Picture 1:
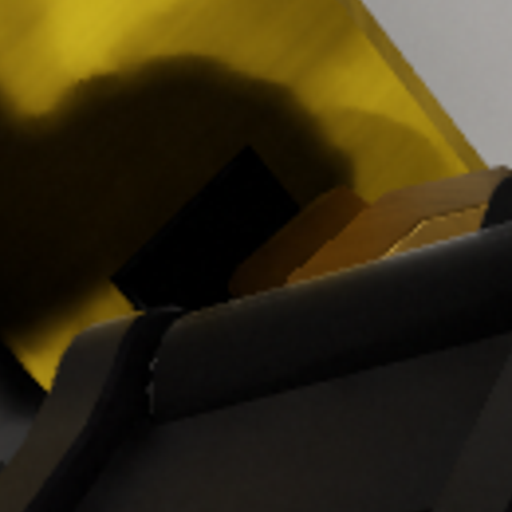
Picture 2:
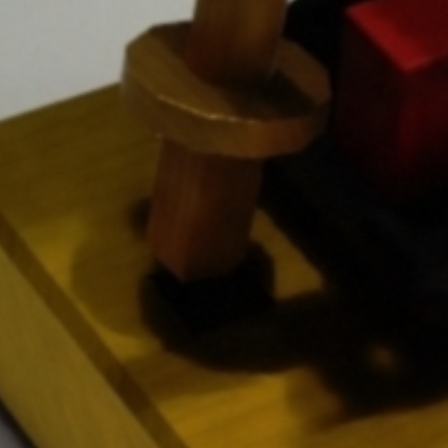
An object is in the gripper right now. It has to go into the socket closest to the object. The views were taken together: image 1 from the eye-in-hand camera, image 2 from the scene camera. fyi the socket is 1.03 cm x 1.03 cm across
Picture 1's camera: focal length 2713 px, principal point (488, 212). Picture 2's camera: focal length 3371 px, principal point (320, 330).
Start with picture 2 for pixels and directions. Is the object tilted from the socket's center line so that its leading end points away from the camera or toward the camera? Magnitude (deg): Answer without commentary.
11 degrees toward
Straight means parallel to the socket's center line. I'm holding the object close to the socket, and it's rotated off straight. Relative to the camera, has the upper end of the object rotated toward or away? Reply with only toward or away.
away
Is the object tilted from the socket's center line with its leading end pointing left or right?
Left
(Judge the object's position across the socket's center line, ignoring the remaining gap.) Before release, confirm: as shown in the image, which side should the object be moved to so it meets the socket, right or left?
Right
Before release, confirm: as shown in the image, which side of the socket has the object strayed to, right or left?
Left
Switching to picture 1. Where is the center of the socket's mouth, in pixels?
(239, 282)
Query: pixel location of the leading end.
(309, 274)
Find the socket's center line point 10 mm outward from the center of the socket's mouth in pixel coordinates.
(314, 297)
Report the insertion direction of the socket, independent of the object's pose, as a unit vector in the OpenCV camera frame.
[-0.50, -0.06, 0.86]
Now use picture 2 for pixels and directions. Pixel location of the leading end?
(191, 264)
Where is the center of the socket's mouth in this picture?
(211, 290)
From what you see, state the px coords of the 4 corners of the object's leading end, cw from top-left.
(146, 253), (202, 242), (237, 276), (181, 287)
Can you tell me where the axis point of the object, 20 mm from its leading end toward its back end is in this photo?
(219, 120)
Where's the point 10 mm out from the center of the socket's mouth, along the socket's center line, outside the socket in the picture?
(215, 228)
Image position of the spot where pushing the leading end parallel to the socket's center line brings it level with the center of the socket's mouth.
(190, 291)
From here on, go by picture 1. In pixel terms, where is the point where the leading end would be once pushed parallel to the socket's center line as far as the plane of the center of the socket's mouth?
(277, 268)
